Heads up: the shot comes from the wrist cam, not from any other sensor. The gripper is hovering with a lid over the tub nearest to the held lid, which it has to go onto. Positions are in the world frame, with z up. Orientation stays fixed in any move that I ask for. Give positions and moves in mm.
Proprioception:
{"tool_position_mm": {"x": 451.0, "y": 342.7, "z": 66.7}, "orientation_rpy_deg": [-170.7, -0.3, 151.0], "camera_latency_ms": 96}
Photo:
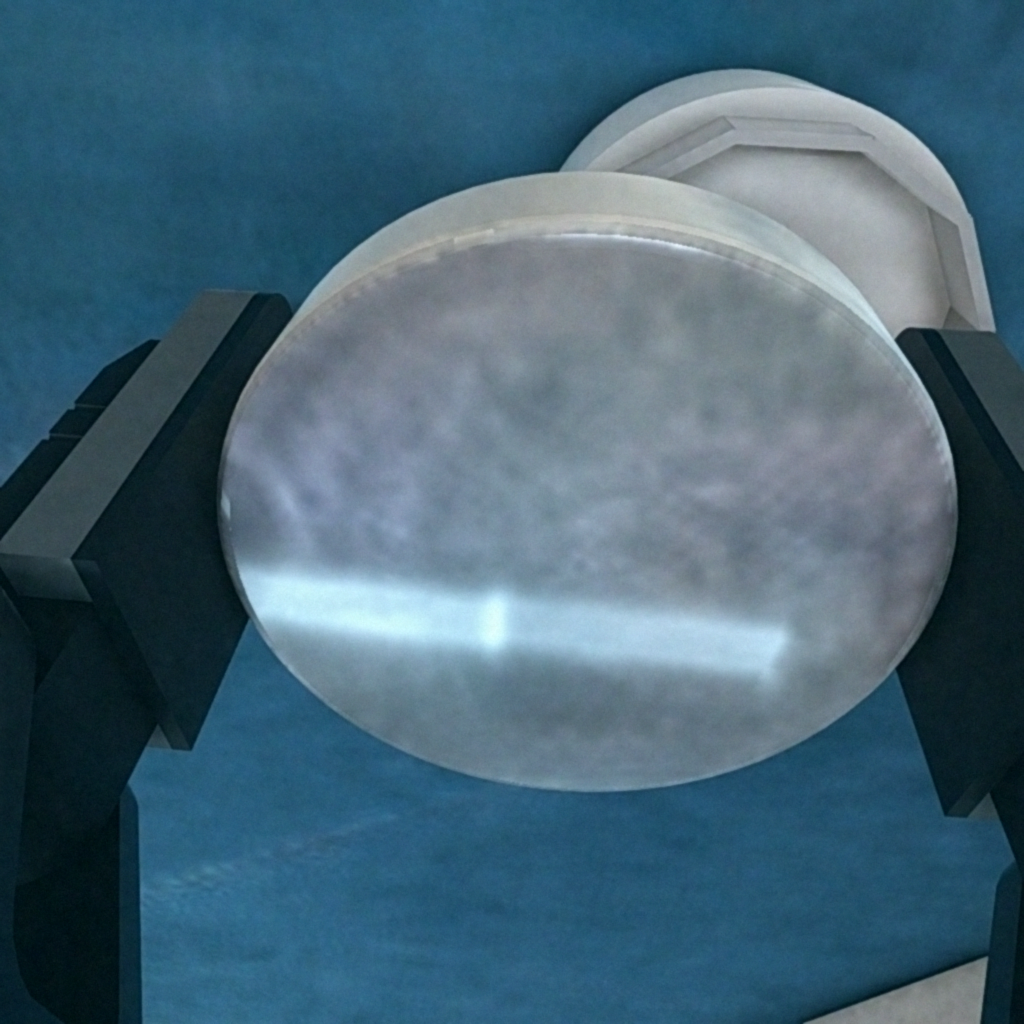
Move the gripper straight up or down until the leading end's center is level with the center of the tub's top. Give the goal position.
{"x": 451.0, "y": 342.7, "z": 42.1}

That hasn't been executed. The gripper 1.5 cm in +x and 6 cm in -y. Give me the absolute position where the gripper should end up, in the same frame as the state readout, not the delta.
{"x": 466.0, "y": 282.7, "z": 66.7}
